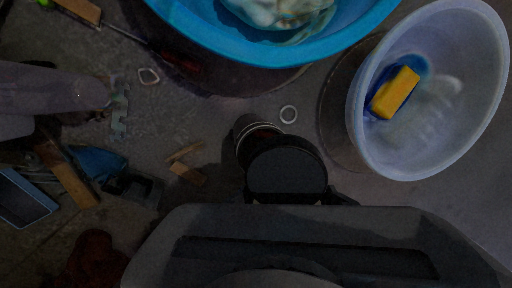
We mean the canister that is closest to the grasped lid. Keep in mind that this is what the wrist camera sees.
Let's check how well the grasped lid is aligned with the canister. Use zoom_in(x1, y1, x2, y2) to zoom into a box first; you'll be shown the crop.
zoom_in(190, 110, 340, 260)
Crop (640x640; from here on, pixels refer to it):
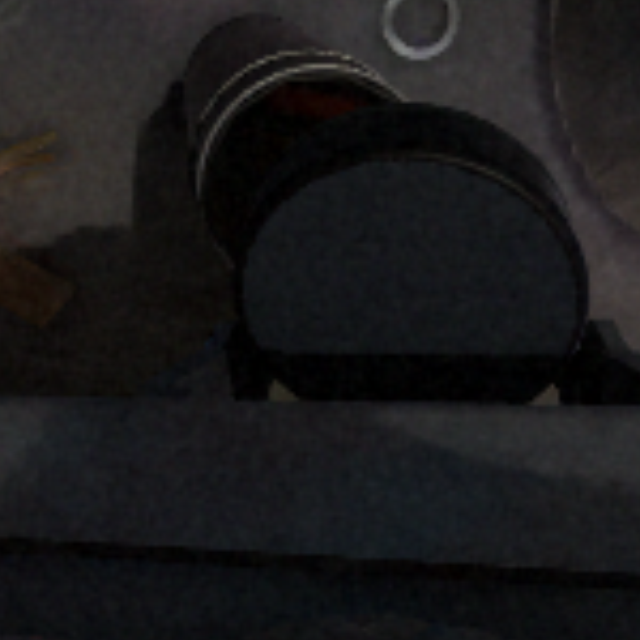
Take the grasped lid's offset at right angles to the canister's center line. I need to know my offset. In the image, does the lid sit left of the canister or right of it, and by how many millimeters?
Right of it, 11.8 mm
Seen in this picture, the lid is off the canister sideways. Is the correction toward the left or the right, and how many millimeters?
Toward the left, 11.8 mm
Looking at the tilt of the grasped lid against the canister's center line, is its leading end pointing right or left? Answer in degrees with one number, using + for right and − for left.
19
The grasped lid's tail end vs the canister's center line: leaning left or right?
left
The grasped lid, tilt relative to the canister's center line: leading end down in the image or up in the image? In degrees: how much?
8° up
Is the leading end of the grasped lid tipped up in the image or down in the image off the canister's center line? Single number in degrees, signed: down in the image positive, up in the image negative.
-8
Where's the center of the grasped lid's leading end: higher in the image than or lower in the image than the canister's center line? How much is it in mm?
1.7 mm lower
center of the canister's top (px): (318, 186)
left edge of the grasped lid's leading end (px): (246, 234)
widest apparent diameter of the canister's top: 246 px
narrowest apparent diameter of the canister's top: 227 px
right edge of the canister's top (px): (436, 180)
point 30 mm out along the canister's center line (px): (341, 221)
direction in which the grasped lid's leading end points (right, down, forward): [0.16, -0.40, 0.90]
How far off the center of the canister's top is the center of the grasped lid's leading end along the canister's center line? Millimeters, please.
Can't tell exactly from this far: roughly 30 to 53 mm. A closer look would help.
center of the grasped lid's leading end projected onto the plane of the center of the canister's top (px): (354, 189)
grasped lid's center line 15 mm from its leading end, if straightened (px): (423, 277)
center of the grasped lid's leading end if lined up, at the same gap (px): (359, 248)
